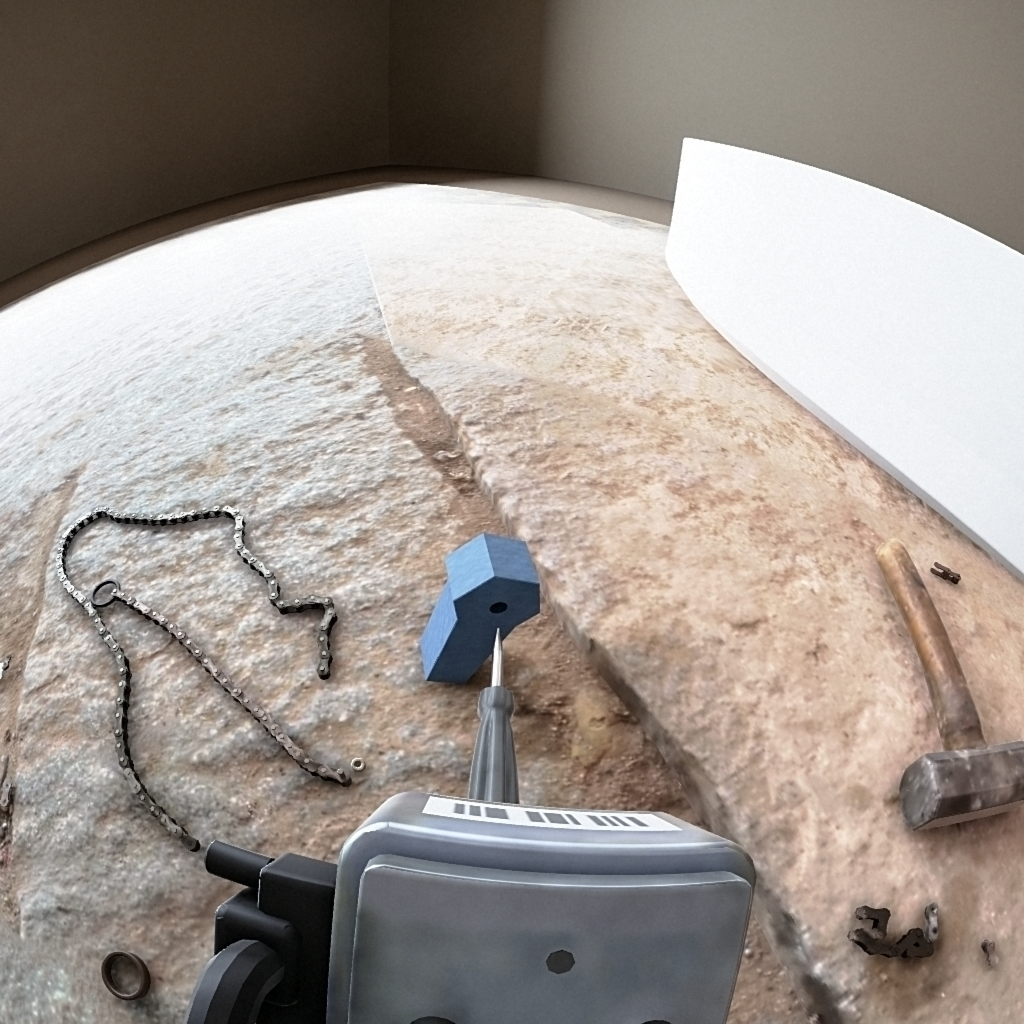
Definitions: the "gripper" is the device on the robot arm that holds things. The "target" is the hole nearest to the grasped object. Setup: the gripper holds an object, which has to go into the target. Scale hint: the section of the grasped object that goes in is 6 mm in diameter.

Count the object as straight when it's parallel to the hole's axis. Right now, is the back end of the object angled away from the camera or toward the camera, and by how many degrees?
Toward the camera, 19.6 degrees
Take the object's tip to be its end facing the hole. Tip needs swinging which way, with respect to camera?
Toward the camera.
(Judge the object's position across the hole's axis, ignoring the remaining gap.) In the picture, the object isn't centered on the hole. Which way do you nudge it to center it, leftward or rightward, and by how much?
Rightward, 2.9 mm
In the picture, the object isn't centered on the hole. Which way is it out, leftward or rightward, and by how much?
Leftward, 2.9 mm
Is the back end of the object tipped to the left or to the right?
left
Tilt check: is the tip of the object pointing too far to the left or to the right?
right
